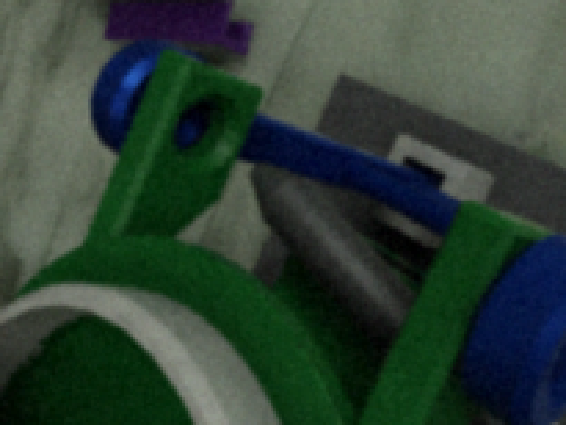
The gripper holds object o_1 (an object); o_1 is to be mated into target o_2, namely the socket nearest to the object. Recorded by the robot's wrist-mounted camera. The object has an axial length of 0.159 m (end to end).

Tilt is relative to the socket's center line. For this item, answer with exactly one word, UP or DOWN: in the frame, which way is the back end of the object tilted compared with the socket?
DOWN

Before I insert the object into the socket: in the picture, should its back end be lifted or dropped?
Lifted

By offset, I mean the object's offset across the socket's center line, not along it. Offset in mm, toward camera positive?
-6 mm

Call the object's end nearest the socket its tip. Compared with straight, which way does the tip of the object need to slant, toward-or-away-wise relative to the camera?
Away from the camera

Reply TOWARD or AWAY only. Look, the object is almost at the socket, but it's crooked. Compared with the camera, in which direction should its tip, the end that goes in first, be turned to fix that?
AWAY
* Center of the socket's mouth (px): (207, 133)
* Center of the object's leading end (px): (257, 168)
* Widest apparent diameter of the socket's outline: 78 px
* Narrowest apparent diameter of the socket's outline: 58 px
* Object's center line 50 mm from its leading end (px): (421, 350)
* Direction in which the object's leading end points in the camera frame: [-0.64, -0.68, 0.37]
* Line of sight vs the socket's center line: 43°
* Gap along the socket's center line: 12 mm
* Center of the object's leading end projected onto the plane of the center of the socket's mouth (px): (221, 147)
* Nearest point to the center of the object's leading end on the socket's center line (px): (243, 154)
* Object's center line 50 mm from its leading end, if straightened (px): (447, 281)
